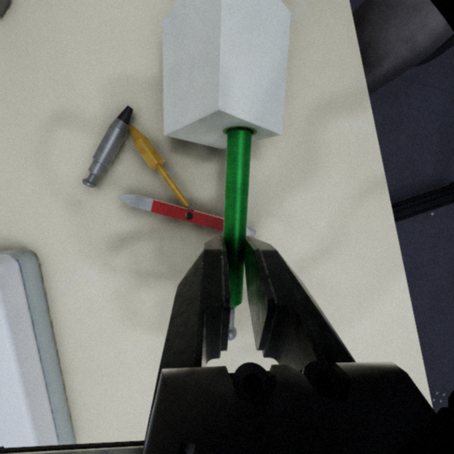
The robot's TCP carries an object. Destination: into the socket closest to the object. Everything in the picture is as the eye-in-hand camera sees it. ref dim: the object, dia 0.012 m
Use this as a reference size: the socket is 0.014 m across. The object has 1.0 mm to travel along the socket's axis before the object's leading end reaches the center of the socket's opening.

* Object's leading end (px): [239, 132]
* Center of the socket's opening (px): [239, 131]
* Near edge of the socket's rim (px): [239, 127]
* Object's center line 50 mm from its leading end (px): [234, 233]
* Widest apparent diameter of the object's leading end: 25 px
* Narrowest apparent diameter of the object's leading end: 8 px
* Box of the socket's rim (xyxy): [225, 127, 253, 136]
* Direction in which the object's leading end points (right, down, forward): [0.04, -0.99, -0.14]
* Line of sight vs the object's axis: 72 degrees
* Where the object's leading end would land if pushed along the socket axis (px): [239, 130]
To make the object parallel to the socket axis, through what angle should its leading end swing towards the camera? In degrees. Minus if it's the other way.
1
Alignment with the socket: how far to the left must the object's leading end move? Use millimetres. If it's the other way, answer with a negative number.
0
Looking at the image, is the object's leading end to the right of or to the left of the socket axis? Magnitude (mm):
0 mm
